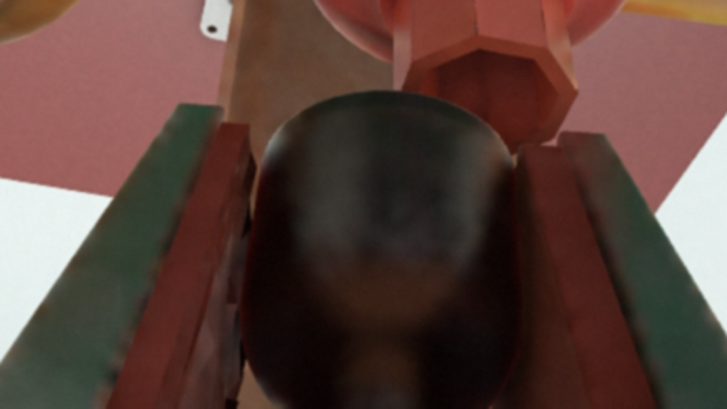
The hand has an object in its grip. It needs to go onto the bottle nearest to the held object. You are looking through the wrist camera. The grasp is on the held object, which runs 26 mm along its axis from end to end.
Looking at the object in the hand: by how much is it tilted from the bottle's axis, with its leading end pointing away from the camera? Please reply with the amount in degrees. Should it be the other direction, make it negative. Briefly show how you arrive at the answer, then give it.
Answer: If it were straight, the object would be seen about 50° from end-on
It's seen about 49° from end-on
Its rear end leans 50 - 49 = 1° closer to the camera, so its leading end points farther from the camera
=> 1
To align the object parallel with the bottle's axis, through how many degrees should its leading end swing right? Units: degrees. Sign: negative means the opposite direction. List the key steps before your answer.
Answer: Leading end at (387, 176)
10 mm back along its center line: (383, 288)
If it were straight, that would be at (387, 289)
The difference has a component of 3.8 px left
At about 14.55 px/mm, that's 3.8 / 14.55 = 0.3 mm
Its rear end leans asin(0.3 / 10) = 2° that way, so its leading end points right
=> -2
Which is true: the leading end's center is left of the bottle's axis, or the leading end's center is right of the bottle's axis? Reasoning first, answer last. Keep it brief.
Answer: Leading end at (387, 176), bottle at (485, 102)
Gap along the axis ≈ 7.8 mm
Pushed straight on, it lands at (388, 102)
Its miss has a component of 97.1 px left
Scale that way ≈ 12.41 px/mm
Offset = 97.1 / 12.41 = 7.8 mm
=> Left
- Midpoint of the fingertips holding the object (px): (381, 260)
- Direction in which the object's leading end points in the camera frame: [0.04, -0.67, 0.74]
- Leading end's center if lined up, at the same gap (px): (491, 176)
